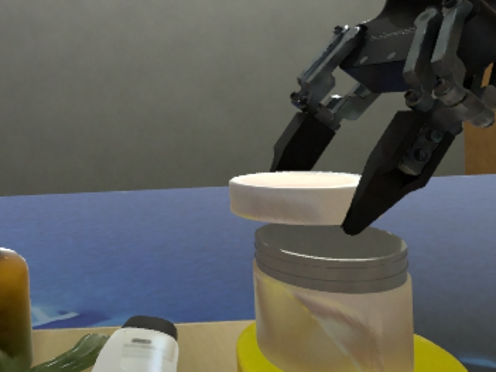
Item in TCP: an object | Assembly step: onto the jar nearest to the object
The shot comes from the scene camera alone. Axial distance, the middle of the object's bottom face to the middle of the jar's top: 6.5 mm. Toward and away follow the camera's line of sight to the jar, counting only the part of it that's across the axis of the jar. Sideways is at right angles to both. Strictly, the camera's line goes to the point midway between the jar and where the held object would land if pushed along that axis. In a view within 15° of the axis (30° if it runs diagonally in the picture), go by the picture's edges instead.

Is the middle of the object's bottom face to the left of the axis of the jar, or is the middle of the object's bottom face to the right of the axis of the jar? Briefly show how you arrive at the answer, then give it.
Lower end at (302, 211), jar at (326, 237)
Gap along the axis ≈ 6.5 mm
Pushed straight on, it lands at (303, 224)
Its miss has a component of 22.1 px left
Scale that way ≈ 2.32 px/mm
Offset = 22.1 / 2.32 = 9.5 mm
So: left
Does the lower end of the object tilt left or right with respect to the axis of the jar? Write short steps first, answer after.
Lower end at (302, 211)
10 mm back along its center line: (301, 191)
If it were straight, that would be at (302, 191)
The difference has a component of 0.6 px left
At about 2.2 px/mm, that's 0.6 / 2.2 = 0.3 mm
Its upper end leans asin(0.3 / 10) = 2° that way, so its lower end points right
So: right
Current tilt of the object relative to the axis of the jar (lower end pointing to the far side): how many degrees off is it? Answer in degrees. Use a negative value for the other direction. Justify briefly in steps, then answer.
If it were straight, the object would be seen about 76° from end-on
It's seen about 80° from end-on
Its upper end leans 80 - 76 = 4° to the far side, so its lower end points to the near side
So: -4
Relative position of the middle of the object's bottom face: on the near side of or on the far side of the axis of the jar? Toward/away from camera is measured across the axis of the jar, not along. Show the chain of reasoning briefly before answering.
Lower end at (302, 211), jar at (326, 237)
Gap along the axis ≈ 6.5 mm
Pushed straight on, it lands at (303, 224)
Its miss has a component of 12.1 px to the far side
Scale that way ≈ 0.59 px/mm
Offset = 12.1 / 0.59 = 20.5 mm
So: far side
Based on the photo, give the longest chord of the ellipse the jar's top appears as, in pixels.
152 px
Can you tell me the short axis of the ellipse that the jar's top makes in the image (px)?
39 px
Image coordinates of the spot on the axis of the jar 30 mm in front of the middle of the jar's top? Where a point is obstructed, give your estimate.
(323, 172)
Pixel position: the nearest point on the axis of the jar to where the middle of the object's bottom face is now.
(325, 223)
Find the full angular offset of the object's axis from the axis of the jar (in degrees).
4°
